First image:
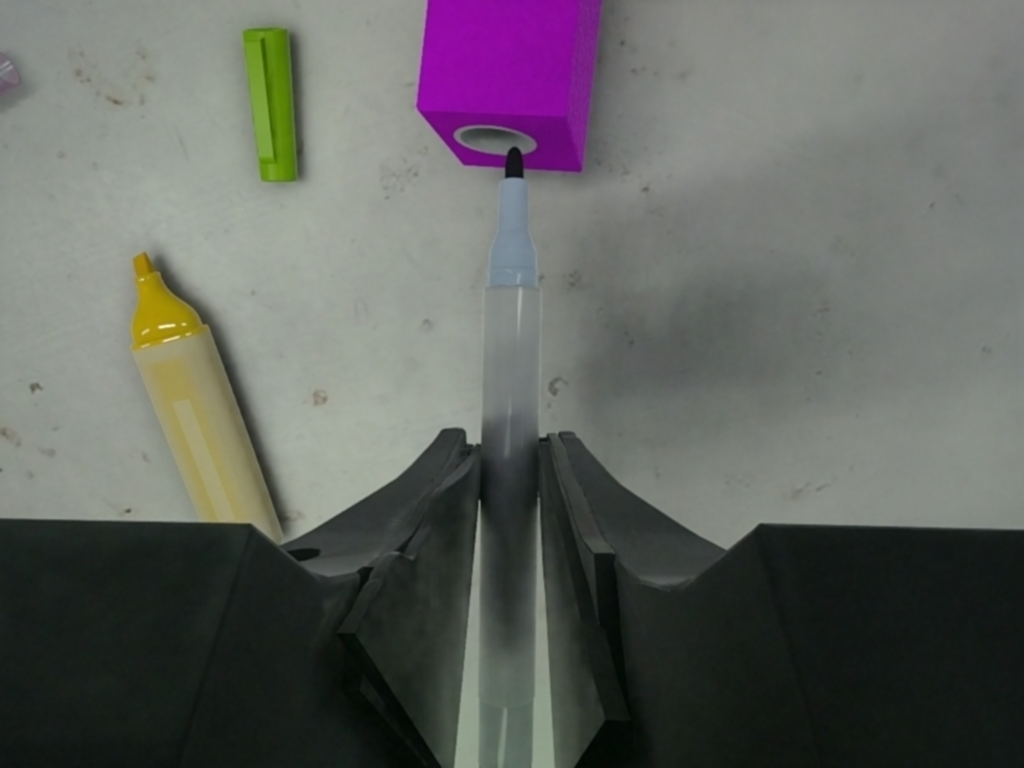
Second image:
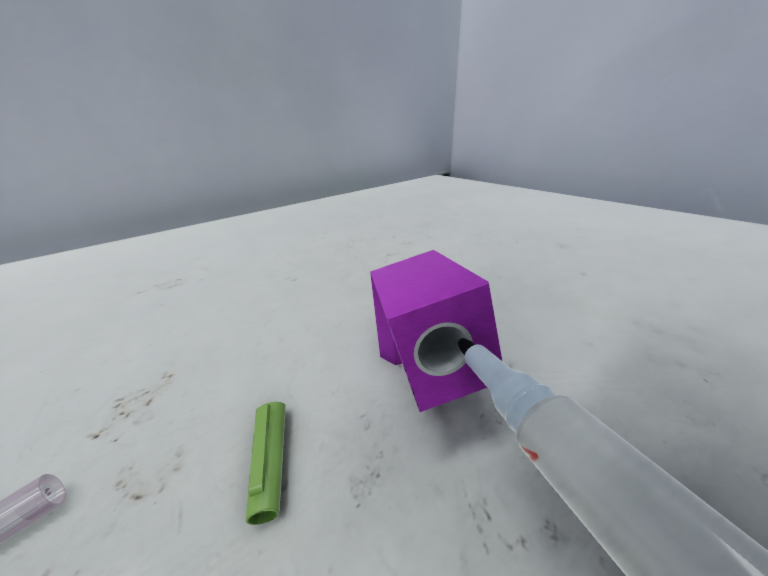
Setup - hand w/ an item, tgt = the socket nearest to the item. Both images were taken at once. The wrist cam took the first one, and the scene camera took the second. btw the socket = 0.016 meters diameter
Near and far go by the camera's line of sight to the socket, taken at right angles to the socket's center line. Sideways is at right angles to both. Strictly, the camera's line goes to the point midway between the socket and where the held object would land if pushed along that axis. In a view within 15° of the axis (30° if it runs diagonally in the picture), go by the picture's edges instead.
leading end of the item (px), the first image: (514, 146)
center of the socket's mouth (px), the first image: (495, 141)
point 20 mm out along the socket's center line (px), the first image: (485, 230)
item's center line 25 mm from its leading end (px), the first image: (512, 261)
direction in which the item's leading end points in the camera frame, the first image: [0.02, -1.00, -0.03]
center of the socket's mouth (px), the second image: (443, 350)
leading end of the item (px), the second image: (460, 340)
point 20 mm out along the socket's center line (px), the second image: (474, 397)
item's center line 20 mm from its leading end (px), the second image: (506, 384)
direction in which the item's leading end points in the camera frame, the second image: [-0.24, -0.31, 0.92]
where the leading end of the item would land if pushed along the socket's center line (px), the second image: (457, 337)
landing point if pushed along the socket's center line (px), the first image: (515, 138)
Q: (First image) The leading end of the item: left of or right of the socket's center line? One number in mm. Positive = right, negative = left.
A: 4.4
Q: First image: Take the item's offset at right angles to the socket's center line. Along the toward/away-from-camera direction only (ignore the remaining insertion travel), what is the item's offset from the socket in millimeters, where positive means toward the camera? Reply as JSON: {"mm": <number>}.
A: {"mm": 3.8}
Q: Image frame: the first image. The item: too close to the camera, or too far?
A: Too close
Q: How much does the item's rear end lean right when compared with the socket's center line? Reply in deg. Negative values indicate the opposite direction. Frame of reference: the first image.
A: 6
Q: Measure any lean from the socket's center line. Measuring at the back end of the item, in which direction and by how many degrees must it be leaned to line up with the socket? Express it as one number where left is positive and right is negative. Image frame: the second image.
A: +5°
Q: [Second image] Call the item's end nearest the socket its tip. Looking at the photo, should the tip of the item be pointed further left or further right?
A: It should be pointed further right.
